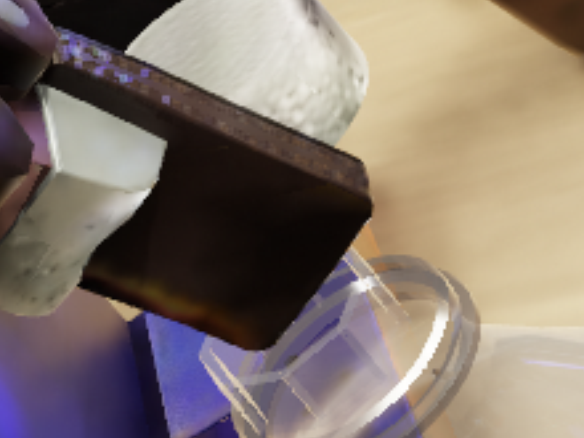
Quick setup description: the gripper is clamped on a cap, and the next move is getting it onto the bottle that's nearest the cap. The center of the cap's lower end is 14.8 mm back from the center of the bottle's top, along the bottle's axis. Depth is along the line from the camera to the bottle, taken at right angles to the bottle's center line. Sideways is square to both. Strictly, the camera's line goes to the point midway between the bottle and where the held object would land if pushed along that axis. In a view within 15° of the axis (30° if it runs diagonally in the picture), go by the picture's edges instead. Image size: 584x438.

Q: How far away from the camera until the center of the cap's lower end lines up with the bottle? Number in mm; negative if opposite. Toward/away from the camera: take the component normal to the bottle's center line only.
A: -8.0

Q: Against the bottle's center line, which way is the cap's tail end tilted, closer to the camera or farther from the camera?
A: Closer

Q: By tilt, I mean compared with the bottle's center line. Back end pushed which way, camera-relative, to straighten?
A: Away from the camera.

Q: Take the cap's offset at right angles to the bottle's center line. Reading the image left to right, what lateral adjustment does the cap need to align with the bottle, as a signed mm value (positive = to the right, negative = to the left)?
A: -10.4 mm

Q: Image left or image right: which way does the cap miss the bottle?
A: Image right

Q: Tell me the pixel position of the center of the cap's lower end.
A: [260, 124]

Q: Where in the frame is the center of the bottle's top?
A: [283, 311]

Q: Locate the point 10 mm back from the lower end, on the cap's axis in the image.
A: [208, 59]

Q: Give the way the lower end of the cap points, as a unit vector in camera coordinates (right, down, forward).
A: [0.48, 0.66, 0.57]

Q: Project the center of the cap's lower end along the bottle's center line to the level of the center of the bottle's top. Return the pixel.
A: [334, 219]
